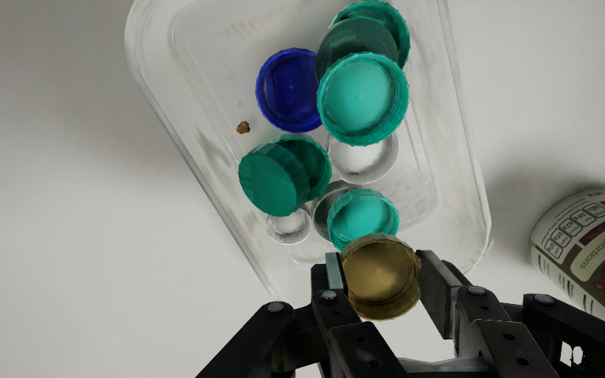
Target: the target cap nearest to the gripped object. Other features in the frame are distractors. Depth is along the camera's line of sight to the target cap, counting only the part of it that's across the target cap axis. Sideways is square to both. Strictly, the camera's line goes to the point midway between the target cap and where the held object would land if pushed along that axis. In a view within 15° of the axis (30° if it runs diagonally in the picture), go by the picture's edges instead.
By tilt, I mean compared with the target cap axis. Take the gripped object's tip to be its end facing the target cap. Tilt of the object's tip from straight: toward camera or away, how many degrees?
Away, 15°

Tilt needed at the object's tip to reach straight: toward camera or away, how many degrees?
Toward, 15°

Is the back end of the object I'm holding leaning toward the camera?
Yes.

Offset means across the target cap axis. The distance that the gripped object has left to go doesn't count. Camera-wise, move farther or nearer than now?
Nearer

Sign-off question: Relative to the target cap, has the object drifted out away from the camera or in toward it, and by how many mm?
Out away from the camera, 2.1 mm

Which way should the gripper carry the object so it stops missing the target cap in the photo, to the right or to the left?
It should carry it to the right.

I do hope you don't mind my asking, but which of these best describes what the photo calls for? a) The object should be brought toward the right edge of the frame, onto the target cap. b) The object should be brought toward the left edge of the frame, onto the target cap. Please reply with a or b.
a

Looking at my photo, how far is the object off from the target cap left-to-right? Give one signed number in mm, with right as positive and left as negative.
-3.5 mm
